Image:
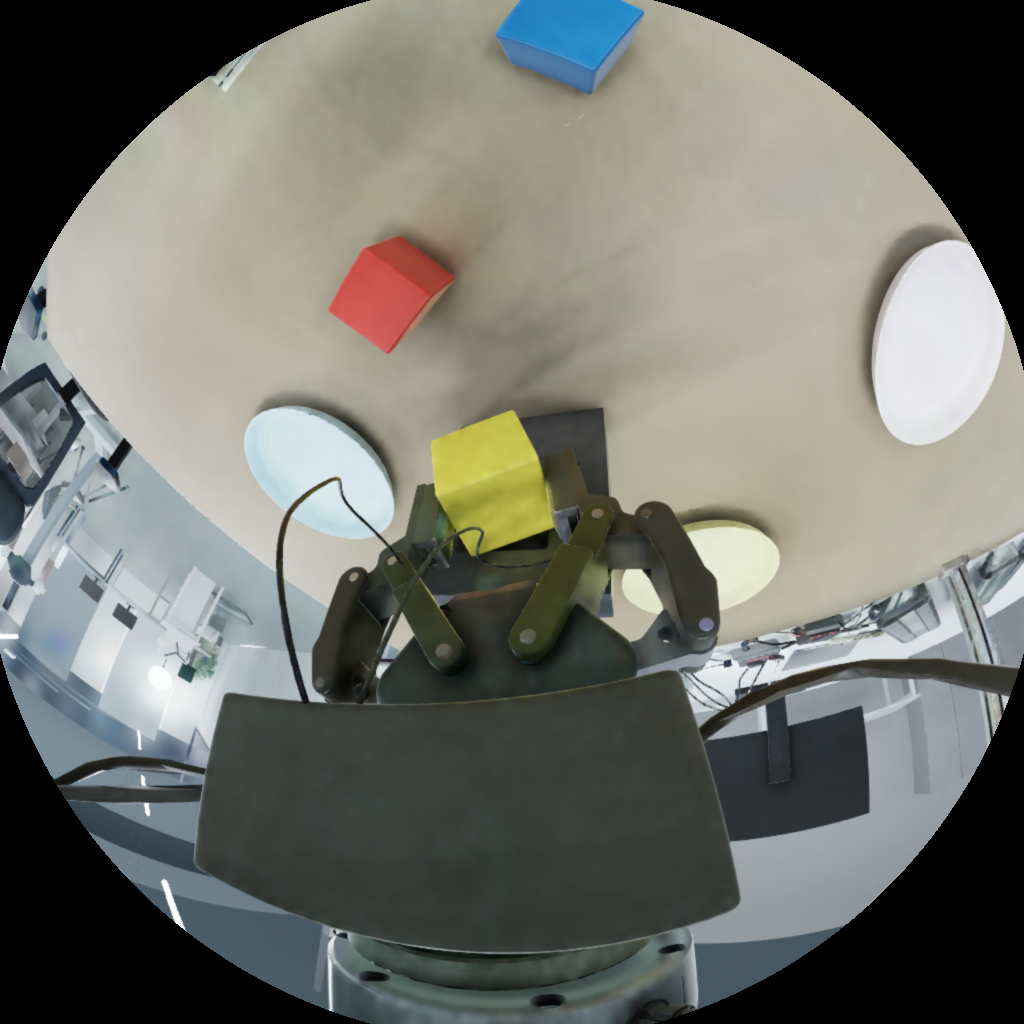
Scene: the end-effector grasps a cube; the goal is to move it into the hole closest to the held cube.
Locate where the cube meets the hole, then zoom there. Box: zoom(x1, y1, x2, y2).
zoom(440, 390, 610, 560)
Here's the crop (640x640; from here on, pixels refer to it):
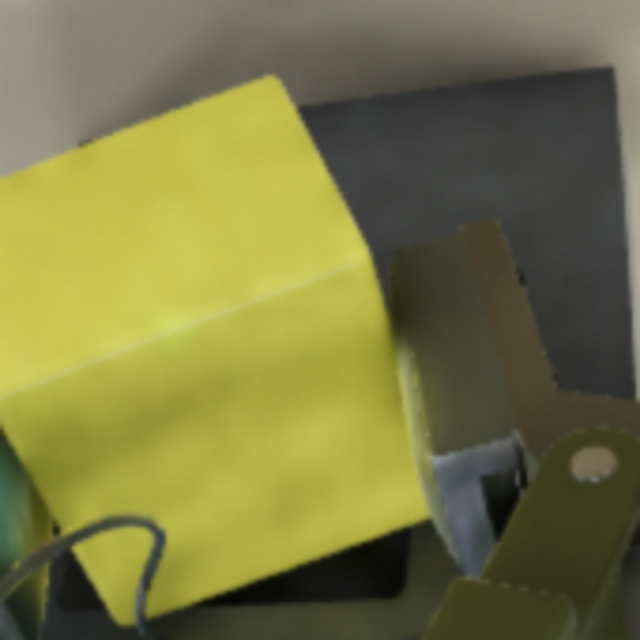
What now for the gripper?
Turn the cube 22° clockwise, as seen from its back end. Then guide it straight in.
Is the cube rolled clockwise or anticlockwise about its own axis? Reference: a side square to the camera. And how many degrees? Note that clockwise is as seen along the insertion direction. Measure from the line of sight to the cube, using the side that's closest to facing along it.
Clockwise, 4°
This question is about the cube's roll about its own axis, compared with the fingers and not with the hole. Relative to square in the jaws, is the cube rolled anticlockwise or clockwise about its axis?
Anticlockwise
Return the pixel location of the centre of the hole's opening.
[249, 467]
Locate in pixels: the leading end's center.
[246, 464]
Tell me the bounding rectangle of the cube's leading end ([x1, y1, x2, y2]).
[78, 316, 444, 636]
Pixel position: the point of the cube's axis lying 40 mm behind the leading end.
[163, 267]
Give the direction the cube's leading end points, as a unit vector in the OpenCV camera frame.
[0.27, 0.67, 0.70]
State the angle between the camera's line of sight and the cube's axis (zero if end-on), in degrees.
46°
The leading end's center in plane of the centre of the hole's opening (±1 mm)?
Yes
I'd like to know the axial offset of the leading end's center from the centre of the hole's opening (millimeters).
1 mm
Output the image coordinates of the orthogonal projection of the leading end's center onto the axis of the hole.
[249, 465]
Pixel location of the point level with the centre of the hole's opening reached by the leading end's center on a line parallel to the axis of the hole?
[246, 466]
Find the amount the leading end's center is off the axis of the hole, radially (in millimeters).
1 mm
